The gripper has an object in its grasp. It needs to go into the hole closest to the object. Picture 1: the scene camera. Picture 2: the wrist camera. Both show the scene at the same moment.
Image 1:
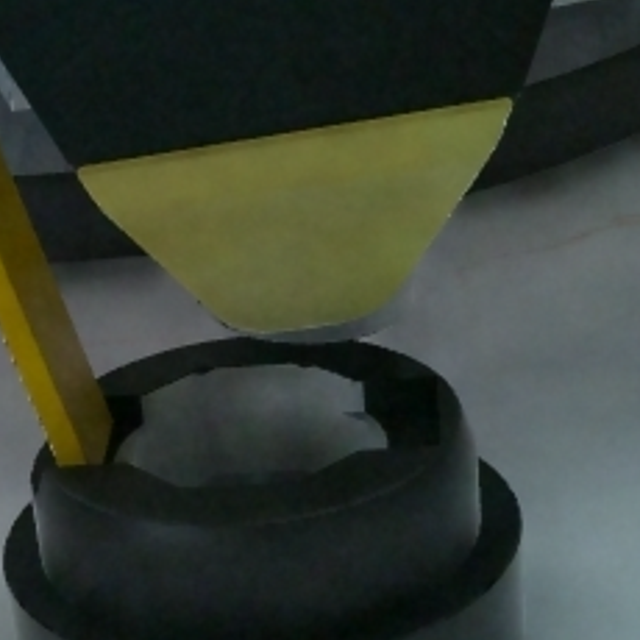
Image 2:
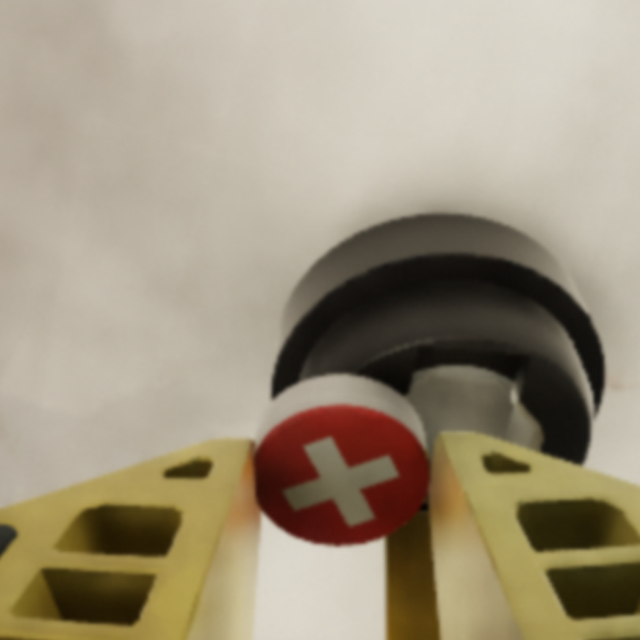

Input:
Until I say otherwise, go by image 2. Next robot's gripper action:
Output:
Swing the object's tail end 5° away from the camera, pivoting on its leading end. Shift the object 15.0 mm right and 7.1 mm away from the camera. Then slide it straight in.
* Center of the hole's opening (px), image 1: [265, 419]
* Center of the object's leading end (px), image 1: [305, 300]
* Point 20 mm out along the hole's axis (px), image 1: [247, 228]
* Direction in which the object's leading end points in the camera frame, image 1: [0.06, 0.87, 0.48]
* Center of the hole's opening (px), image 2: [451, 446]
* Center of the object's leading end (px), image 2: [339, 444]
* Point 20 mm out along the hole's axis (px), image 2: [469, 555]
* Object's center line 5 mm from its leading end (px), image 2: [340, 468]
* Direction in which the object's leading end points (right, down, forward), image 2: [-0.03, -0.43, 0.90]
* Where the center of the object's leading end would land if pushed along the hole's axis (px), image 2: [339, 418]
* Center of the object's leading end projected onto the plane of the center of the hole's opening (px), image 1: [309, 347]
